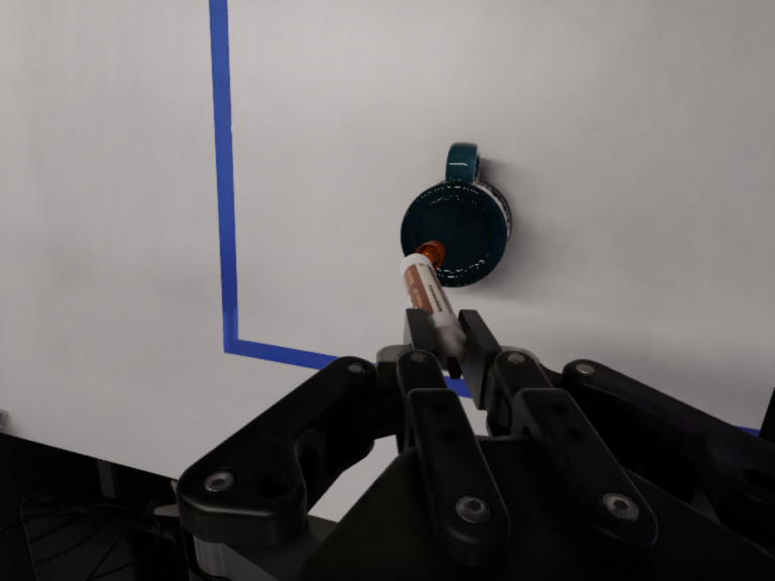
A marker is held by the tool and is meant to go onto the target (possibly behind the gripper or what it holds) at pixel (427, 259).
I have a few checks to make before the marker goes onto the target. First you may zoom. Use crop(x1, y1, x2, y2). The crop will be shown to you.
crop(360, 220, 470, 330)
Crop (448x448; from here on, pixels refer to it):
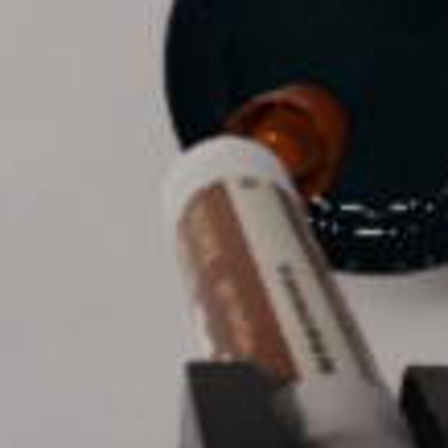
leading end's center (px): [226, 197]
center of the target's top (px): [272, 159]
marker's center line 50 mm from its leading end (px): [278, 334]
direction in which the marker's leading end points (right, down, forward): [-0.06, -0.36, 0.93]
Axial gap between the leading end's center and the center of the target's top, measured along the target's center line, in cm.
Can't tell exactly when looking along the axis: roughly 1.10 to 4.00 cm. A look from the side would settle it.
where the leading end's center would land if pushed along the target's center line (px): [260, 161]
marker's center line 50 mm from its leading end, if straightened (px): [139, 289]
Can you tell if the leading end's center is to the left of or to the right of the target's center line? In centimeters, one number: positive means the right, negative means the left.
-0.18
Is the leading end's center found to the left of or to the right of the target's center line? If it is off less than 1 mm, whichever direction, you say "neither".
left
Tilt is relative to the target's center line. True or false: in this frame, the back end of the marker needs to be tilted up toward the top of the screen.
True
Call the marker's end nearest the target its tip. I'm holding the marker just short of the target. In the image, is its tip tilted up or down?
Up
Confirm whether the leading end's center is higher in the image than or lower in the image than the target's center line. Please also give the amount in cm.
lower, 0.03 cm
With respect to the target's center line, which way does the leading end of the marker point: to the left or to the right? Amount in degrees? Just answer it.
left, 18°
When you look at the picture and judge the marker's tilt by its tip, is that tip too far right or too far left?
The tip is too far left.
